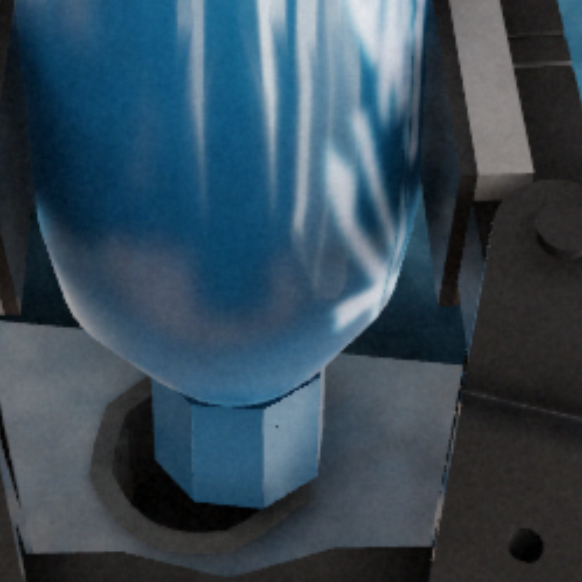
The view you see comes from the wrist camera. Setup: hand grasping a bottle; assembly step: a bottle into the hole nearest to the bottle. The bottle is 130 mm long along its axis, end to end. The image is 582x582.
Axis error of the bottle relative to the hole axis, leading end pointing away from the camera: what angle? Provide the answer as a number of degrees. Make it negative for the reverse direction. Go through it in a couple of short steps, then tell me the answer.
Leading end at [240, 444]
50 mm back along its center line: [230, 107]
If it were straight, that would be at [230, 152]
The difference has a component of 49.3 px away from the camera
At about 6.33 px/mm, that's 49.3 / 6.33 = 7.8 mm
Its rear end leans asin(7.8 / 50) = 9° that way, so its leading end points towards the camera
Answer: -9
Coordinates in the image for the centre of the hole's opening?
[203, 451]
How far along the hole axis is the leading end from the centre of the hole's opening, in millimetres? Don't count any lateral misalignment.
1.8 mm
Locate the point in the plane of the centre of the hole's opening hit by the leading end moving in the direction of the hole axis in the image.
[240, 452]
